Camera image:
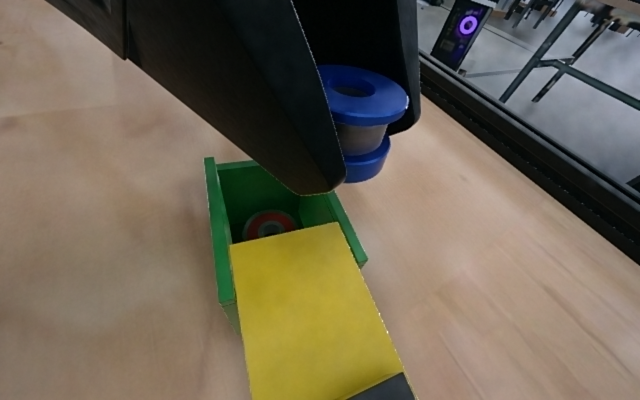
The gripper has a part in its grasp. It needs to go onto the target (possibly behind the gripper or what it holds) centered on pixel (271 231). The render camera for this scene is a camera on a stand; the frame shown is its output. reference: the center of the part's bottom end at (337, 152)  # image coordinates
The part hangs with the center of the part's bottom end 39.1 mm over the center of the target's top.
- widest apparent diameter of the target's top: 58 px
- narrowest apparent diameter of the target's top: 48 px
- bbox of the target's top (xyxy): [242, 209, 299, 258]
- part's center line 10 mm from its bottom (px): (347, 108)
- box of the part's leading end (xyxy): [290, 127, 383, 184]
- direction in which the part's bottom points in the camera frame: [-0.12, 0.68, 0.73]
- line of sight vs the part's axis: 55 degrees
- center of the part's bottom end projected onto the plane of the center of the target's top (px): (312, 240)
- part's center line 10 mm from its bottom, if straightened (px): (349, 110)

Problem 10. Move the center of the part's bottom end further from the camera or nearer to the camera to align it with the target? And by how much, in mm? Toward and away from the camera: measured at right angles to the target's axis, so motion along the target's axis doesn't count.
1.2 mm further

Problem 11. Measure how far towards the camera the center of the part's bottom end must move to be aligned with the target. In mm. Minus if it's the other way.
-1.2

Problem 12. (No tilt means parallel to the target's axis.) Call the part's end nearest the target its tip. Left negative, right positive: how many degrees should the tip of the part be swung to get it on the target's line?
-3°

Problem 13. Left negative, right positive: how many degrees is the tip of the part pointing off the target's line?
3°

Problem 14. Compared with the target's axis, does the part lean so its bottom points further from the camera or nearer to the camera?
nearer
